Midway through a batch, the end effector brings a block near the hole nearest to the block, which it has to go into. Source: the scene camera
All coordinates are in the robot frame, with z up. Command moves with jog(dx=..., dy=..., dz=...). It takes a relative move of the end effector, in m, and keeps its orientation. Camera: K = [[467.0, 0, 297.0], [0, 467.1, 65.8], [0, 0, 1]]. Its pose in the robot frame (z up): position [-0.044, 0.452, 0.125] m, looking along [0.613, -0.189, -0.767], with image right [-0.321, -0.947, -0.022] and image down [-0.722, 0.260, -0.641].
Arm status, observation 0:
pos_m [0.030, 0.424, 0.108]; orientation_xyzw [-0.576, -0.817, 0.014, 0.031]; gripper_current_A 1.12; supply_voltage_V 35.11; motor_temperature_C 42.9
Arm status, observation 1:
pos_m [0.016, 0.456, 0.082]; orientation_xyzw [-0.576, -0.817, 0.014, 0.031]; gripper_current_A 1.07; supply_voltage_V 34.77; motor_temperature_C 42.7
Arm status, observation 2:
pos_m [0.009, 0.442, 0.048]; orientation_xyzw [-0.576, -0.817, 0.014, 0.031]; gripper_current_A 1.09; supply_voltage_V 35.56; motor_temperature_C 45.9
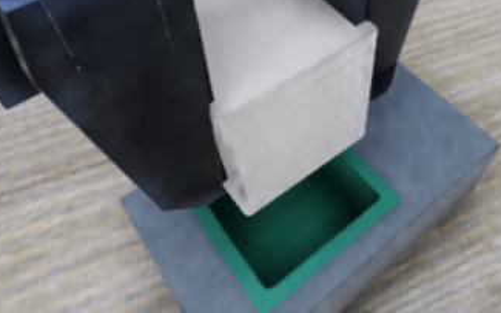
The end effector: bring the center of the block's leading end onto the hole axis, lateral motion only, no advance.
jog(dx=-0.008, dy=-0.001, dz=0.000)

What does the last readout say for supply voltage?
35.56 V
